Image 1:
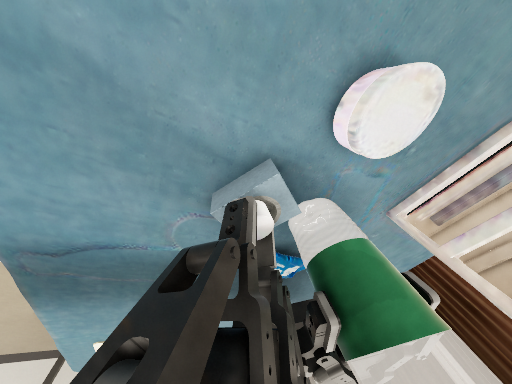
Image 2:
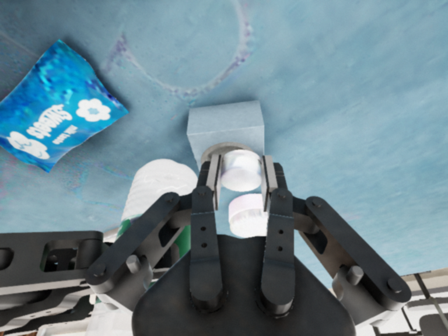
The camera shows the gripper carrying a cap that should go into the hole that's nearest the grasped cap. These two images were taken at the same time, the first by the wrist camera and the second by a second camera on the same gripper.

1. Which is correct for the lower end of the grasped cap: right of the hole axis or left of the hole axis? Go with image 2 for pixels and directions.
Right
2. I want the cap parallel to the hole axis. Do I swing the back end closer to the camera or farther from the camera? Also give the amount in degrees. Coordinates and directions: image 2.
Closer, 2°
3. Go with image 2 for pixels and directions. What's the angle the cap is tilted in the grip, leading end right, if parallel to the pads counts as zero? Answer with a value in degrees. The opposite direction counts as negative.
+1
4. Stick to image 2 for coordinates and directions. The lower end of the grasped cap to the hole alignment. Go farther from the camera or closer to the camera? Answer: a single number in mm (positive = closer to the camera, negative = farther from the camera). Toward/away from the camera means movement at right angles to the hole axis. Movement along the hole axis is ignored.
-3.1
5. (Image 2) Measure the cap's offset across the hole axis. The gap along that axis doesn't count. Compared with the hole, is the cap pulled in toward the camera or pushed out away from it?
Pulled in
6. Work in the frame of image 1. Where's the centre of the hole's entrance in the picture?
[258, 214]
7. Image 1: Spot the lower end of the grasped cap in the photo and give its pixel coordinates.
[250, 212]
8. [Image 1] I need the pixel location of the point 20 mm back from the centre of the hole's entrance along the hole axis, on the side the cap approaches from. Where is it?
[262, 232]
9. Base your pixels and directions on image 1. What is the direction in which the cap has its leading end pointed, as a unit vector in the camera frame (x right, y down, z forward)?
[-0.24, -0.62, 0.75]
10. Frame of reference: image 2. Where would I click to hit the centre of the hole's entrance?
[228, 161]
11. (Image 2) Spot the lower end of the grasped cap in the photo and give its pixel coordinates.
[241, 161]
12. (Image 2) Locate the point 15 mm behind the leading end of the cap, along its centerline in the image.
[241, 177]
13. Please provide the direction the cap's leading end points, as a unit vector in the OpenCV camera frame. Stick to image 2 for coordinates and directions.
[0.07, -0.80, 0.60]
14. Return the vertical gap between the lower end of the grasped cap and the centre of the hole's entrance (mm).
3.5 mm
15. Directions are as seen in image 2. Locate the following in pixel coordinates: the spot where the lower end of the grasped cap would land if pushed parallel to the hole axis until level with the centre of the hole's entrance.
[241, 157]
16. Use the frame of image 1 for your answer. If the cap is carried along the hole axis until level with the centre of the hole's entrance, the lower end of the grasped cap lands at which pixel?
[250, 209]
